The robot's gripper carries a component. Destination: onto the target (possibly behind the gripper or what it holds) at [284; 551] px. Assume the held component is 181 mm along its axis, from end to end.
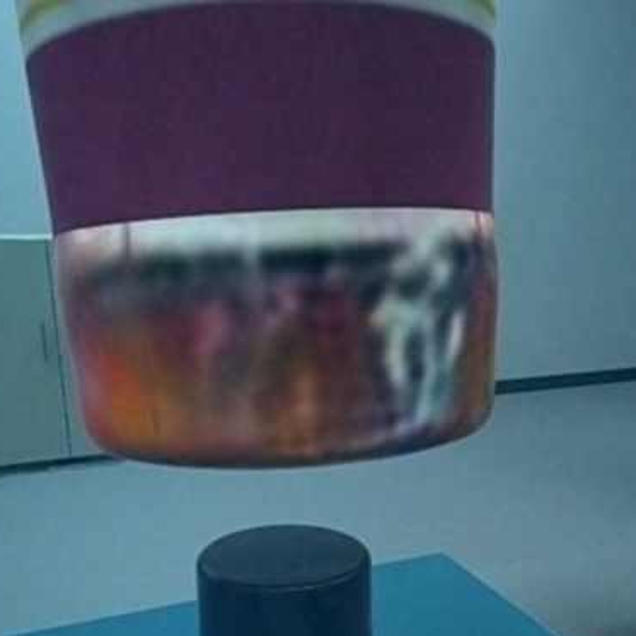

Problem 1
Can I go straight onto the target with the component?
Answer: Not yet. Tilt the component's rear end 3 deg to the right and 5 deg toward the viewer, pivoting on its leading end. Shift the component 2.0 mm to the left and 3.6 mm away from the viewer. Then guide it straight on.
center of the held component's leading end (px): (294, 439)
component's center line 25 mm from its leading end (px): (282, 275)
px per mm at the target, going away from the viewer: 2.2
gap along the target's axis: 20.7 mm
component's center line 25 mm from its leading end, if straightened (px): (291, 275)
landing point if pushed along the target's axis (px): (296, 558)
